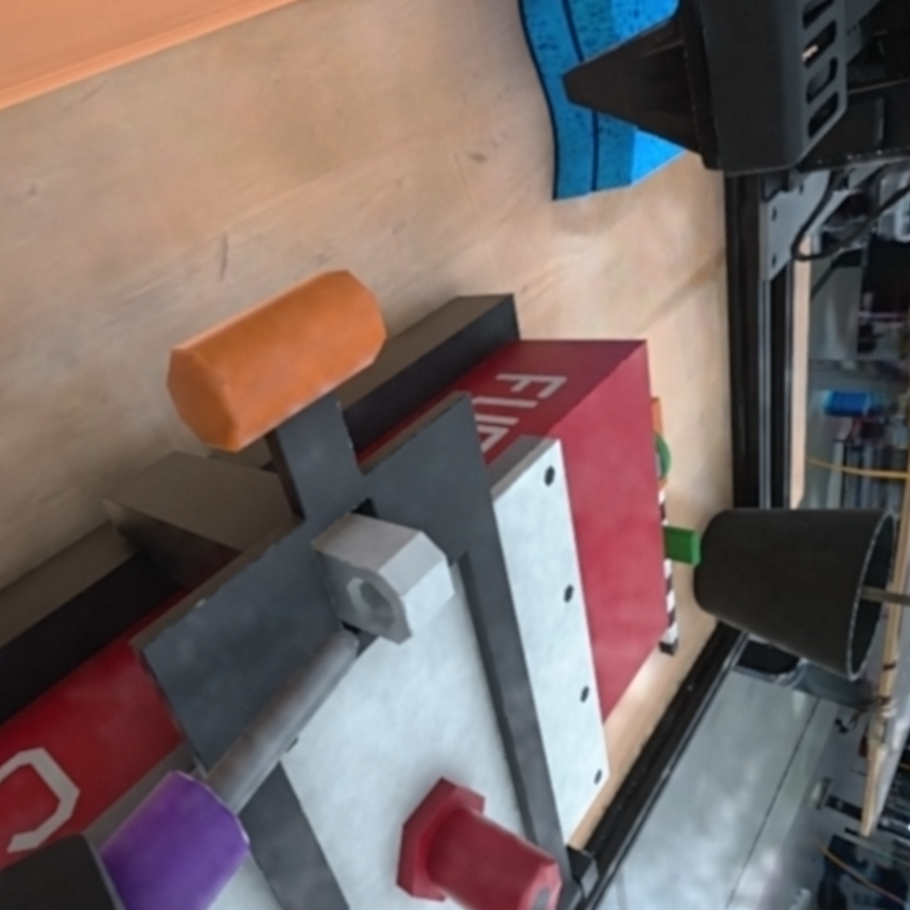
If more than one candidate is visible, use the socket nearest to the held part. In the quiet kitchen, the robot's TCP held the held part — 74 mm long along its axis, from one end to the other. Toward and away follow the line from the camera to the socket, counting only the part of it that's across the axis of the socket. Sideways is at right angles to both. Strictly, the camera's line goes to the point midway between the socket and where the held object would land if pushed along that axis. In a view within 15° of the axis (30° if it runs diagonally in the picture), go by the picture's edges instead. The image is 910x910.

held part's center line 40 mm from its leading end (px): (178, 847)
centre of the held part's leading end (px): (351, 636)

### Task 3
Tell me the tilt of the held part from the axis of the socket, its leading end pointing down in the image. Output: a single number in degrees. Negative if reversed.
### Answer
-6.0
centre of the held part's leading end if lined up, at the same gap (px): (342, 629)
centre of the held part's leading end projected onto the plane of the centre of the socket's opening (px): (379, 609)

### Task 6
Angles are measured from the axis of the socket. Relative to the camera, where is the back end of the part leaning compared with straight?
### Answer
Toward the camera

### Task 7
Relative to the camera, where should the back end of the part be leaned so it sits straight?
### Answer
Away from the camera
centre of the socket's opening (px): (371, 603)

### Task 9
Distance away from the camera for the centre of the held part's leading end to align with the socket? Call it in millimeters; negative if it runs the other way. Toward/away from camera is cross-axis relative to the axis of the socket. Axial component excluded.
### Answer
1
